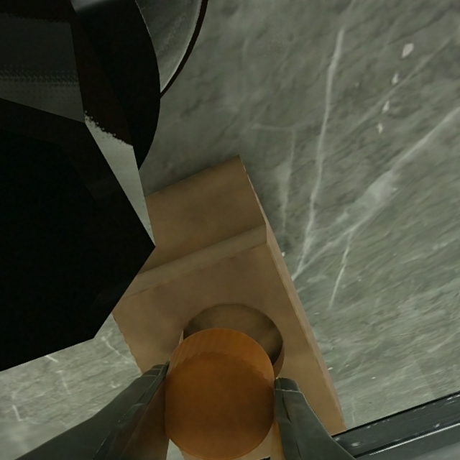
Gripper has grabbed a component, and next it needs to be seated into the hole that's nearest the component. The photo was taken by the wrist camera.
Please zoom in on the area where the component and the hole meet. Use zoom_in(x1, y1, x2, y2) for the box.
zoom_in(130, 230, 360, 460)
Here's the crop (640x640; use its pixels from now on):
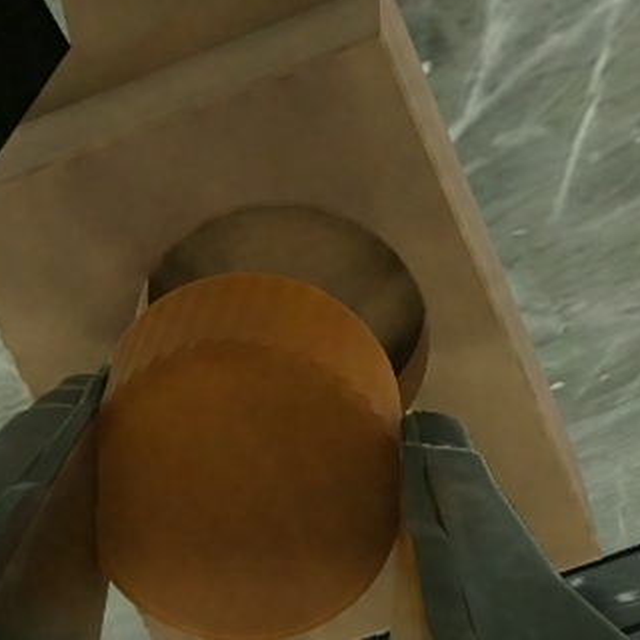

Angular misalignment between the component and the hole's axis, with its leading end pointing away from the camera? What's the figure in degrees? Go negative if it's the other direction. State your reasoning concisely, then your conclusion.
If it were straight, the component would be seen about 29° from end-on
It's seen about 26° from end-on
Its back end leans 29 - 26 = 3° toward the camera, so its leading end points away from the camera
Answer: 3

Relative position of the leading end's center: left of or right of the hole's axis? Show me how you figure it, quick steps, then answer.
Leading end at [249, 416], hole at [281, 339]
Gap along the axis ≈ 10.4 mm
Pushed straight in, it lands at [256, 364]
Its miss has a component of 21.6 px left
Scale that way ≈ 10.06 px/mm
Offset = 21.6 / 10.06 = 2.1 mm
Answer: left

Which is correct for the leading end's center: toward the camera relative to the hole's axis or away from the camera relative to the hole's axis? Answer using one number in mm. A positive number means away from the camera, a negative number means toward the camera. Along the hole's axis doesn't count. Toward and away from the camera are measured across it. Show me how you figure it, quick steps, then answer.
Leading end at [249, 416], hole at [281, 339]
Gap along the axis ≈ 10.4 mm
Pushed straight in, it lands at [256, 364]
Its miss has a component of 27.2 px away from the camera
Scale that way ≈ 9.2 px/mm
Offset = 27.2 / 9.2 = 3.0 mm
Answer: 3.0
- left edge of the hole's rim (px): [135, 321]
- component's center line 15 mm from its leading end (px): [239, 496]
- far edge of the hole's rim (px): [265, 471]
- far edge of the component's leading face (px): [232, 554]
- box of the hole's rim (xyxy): [135, 201, 429, 472]
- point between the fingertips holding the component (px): [247, 363]
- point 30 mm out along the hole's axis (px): [263, 509]
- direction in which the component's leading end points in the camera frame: [0.04, -0.18, 0.98]
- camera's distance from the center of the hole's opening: 15.6 cm
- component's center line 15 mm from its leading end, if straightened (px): [237, 506]
